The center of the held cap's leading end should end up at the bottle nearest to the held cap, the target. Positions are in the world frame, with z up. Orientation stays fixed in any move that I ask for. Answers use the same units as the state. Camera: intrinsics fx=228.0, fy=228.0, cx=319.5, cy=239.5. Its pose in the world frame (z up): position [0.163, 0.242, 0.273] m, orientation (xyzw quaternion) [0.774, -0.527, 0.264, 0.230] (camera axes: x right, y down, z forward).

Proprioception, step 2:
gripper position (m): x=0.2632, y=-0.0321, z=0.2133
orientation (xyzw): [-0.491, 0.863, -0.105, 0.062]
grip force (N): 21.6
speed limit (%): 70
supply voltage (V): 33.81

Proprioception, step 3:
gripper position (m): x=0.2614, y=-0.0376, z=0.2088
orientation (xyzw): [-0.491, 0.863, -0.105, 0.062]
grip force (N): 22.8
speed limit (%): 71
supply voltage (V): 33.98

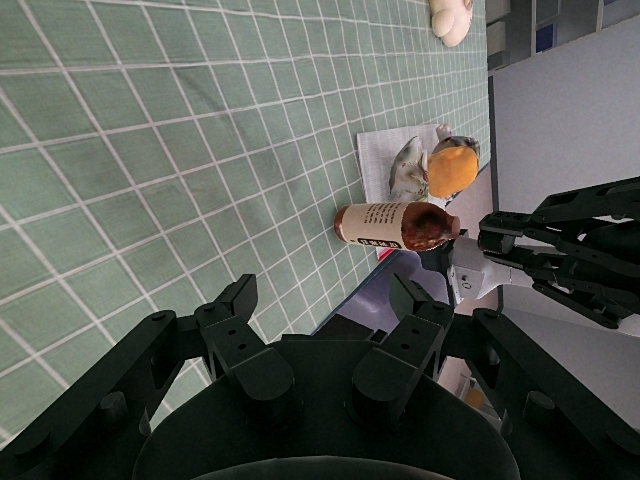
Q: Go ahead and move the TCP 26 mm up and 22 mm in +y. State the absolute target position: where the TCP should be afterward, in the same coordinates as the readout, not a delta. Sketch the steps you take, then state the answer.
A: Now at x=0.2614, y=-0.0376, z=0.2088
Move by x=0.0000, y=0.0220, z=0.0260
x: 0.2614 + 0.0000 = 0.2614
y: -0.0376 + 0.0220 = -0.0156
z: 0.2088 + 0.0260 = 0.2348
Final answer: x=0.2614, y=-0.0156, z=0.2348
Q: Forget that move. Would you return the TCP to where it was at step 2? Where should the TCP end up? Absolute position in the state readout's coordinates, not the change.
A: x=0.2632, y=-0.0321, z=0.2133
